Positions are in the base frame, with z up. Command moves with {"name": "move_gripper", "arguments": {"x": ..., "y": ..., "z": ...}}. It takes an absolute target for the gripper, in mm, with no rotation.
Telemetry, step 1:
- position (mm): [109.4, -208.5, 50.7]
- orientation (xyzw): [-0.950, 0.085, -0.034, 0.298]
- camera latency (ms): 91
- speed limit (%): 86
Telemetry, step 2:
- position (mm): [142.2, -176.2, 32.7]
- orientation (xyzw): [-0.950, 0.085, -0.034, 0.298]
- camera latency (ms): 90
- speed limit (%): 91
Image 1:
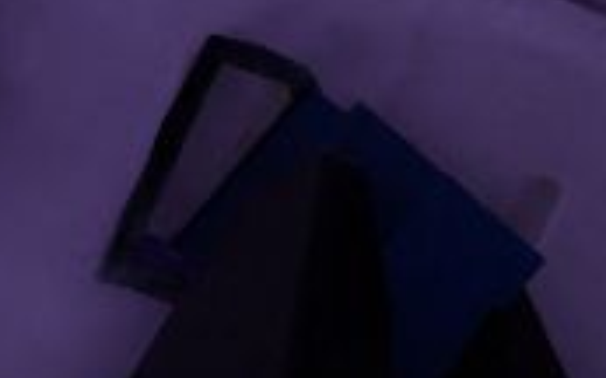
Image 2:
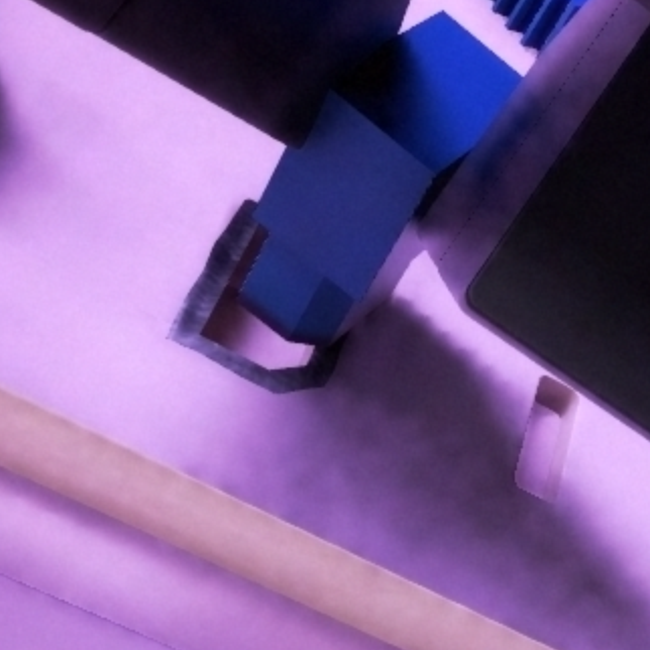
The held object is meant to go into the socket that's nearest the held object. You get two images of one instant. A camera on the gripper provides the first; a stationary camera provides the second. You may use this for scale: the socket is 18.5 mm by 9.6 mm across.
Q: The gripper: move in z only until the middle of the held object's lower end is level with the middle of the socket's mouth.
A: {"name": "move_gripper", "arguments": {"x": 142.2, "y": -176.2, "z": 30.1}}
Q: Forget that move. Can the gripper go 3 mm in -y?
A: {"name": "move_gripper", "arguments": {"x": 142.2, "y": -179.2, "z": 32.7}}
